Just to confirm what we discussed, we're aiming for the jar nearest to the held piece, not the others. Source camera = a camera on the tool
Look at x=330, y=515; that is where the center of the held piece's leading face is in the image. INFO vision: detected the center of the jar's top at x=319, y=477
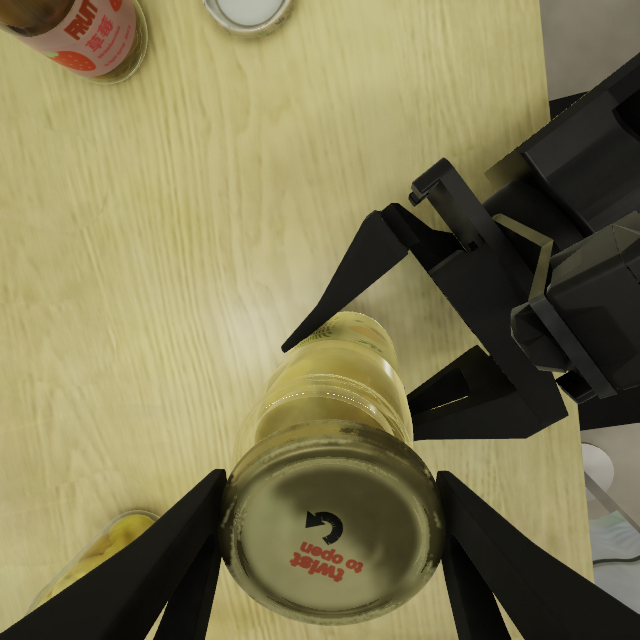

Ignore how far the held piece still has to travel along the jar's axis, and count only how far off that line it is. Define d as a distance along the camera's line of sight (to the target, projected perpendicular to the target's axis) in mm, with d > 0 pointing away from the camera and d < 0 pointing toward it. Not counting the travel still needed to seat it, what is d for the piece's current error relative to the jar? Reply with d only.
5.6
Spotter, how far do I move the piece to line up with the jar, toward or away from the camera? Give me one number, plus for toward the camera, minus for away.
+5.6 mm
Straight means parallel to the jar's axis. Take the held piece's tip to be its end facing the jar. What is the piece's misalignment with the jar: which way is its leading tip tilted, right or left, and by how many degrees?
Left, 7 degrees
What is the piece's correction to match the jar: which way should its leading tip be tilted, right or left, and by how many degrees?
Right, 7 degrees
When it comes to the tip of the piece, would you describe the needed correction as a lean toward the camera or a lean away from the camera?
Away
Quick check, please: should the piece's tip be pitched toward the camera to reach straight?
No
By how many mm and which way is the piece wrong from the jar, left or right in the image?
4.9 mm right
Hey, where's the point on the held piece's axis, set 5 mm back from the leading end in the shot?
x=331, y=531
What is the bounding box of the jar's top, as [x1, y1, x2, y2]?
[229, 388, 413, 559]
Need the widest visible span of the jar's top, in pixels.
185
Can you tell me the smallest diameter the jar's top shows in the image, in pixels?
166
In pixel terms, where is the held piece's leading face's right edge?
x=437, y=530
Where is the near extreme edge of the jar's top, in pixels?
x=335, y=389
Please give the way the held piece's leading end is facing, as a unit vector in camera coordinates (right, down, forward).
[0.01, -0.26, 0.96]
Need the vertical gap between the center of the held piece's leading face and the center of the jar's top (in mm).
7.0
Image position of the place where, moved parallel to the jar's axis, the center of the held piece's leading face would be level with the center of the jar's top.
x=333, y=499
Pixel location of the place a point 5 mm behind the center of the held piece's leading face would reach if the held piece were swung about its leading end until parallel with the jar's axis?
x=328, y=528
